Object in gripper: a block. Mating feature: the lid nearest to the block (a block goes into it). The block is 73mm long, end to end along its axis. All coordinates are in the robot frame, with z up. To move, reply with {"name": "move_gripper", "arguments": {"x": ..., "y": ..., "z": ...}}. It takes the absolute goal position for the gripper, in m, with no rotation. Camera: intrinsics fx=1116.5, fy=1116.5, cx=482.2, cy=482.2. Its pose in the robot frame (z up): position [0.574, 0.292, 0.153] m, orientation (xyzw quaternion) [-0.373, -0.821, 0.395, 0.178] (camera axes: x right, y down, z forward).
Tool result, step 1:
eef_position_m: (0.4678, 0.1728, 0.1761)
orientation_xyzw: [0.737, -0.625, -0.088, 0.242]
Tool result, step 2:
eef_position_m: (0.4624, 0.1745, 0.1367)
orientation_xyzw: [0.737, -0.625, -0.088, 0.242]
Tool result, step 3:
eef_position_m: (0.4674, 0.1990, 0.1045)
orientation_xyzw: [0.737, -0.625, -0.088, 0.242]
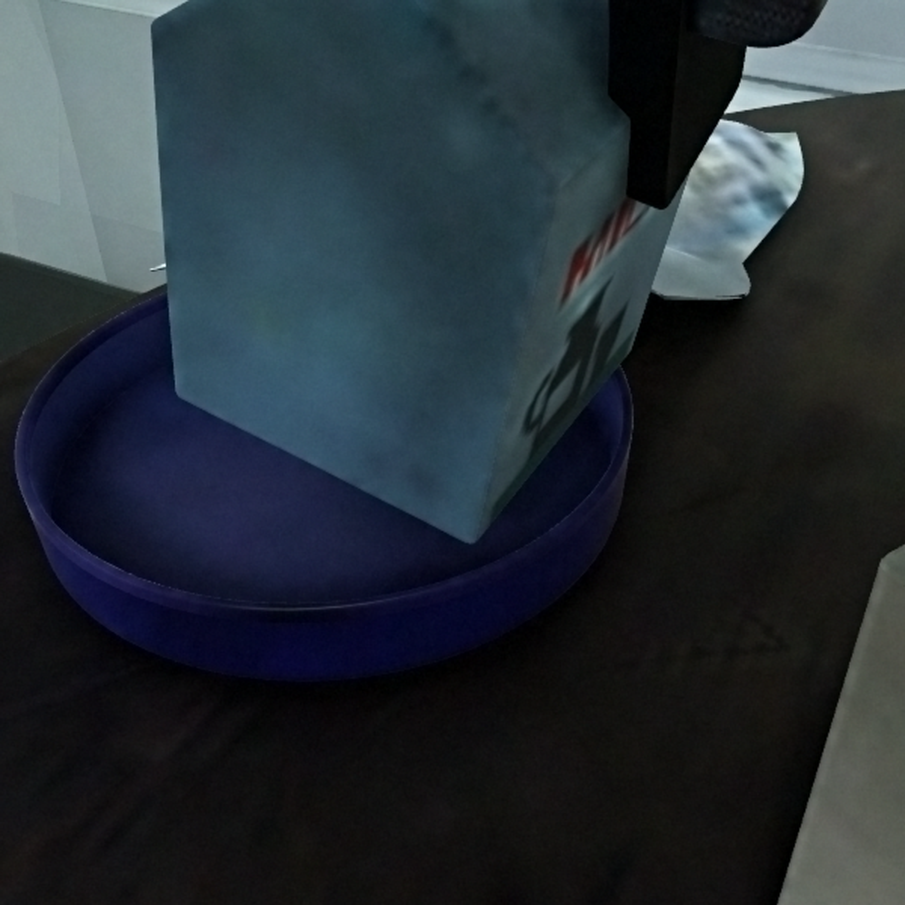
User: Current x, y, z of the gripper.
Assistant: (0.4674, 0.1990, 0.1045)
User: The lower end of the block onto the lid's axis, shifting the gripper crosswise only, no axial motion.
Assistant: {"name": "move_gripper", "arguments": {"x": 0.4731, "y": 0.1856, "z": 0.1045}}
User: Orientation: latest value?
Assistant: [0.737, -0.625, -0.088, 0.242]
